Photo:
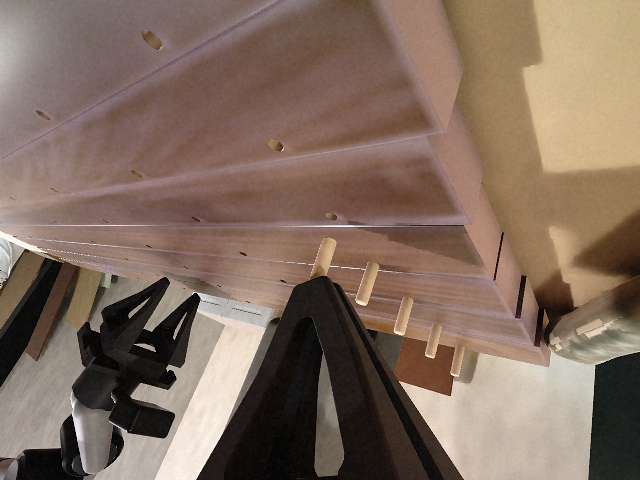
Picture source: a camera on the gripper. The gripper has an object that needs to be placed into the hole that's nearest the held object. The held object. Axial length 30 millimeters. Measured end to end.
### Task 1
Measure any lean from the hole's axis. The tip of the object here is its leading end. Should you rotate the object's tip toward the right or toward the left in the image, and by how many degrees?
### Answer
Toward the right, 2°
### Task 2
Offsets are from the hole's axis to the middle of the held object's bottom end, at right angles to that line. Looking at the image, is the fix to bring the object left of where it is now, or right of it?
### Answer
The fix is to bring it left.
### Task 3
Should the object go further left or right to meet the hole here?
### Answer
left
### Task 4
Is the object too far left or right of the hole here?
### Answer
right
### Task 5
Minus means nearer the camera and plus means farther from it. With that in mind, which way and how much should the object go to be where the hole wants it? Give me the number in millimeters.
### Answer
-2.0 mm
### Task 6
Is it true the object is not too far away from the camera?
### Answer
No
